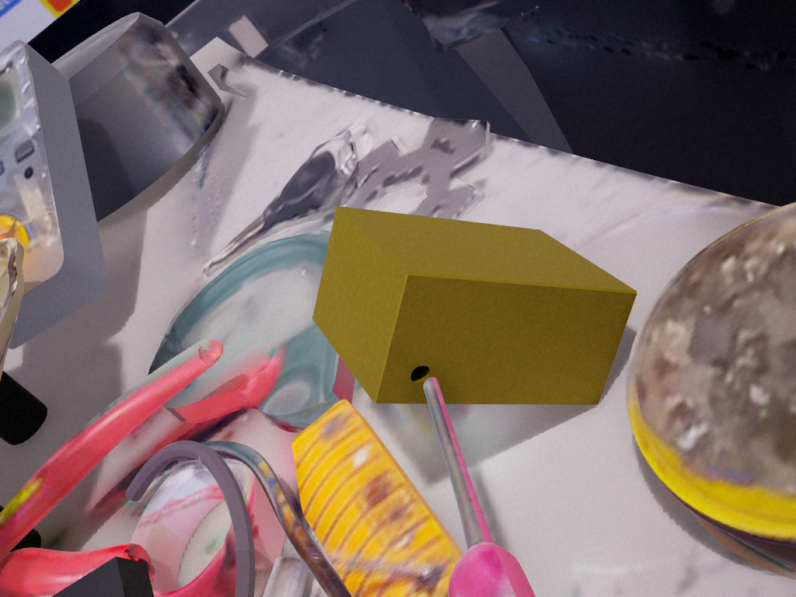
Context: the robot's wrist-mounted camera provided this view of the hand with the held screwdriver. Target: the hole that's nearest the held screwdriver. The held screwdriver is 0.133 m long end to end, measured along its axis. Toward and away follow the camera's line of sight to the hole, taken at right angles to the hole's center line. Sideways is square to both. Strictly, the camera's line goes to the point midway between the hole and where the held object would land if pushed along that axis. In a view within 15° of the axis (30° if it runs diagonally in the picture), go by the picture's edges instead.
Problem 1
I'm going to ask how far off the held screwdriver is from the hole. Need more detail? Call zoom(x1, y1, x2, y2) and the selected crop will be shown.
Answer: zoom(390, 340, 520, 470)
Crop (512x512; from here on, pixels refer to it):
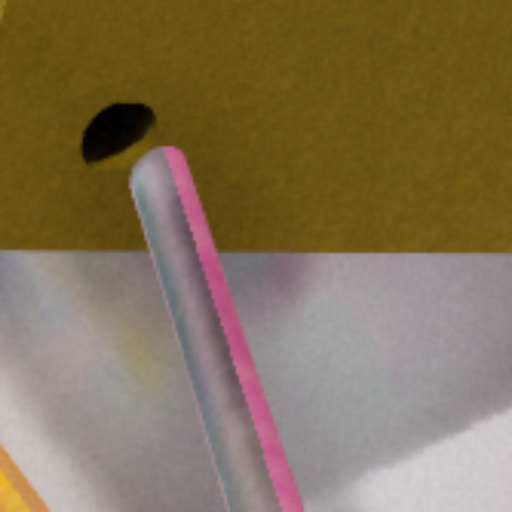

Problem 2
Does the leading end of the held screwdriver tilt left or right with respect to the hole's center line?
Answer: Right

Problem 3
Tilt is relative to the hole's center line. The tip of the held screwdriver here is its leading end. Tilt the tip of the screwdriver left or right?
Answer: Left
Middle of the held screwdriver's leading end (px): x=157, y=171
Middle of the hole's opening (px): x=119, y=136
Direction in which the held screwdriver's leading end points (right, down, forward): [-0.18, -0.49, 0.85]
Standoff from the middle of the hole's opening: 5.1 mm
